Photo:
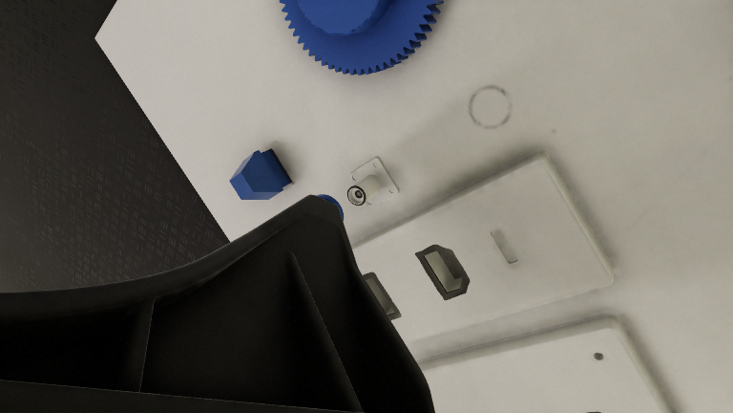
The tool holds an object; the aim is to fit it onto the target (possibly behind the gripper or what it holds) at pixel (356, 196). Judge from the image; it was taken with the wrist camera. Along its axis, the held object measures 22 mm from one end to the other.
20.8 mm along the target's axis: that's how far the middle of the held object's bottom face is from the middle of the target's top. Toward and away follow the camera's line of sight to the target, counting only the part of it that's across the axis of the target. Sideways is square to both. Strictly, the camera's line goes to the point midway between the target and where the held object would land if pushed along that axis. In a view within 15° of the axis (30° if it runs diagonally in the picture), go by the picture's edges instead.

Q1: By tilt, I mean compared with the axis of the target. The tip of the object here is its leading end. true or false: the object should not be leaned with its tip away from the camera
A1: true

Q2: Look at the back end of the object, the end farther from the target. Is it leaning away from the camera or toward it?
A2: Toward it

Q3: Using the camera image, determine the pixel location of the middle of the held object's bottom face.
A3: (326, 213)

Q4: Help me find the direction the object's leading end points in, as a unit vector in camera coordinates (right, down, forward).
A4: [0.40, -0.31, 0.86]

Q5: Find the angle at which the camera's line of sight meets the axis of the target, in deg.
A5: 36

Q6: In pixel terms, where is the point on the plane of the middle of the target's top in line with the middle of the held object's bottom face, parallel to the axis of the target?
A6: (353, 193)

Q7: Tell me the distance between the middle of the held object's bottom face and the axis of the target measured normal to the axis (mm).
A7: 1.5
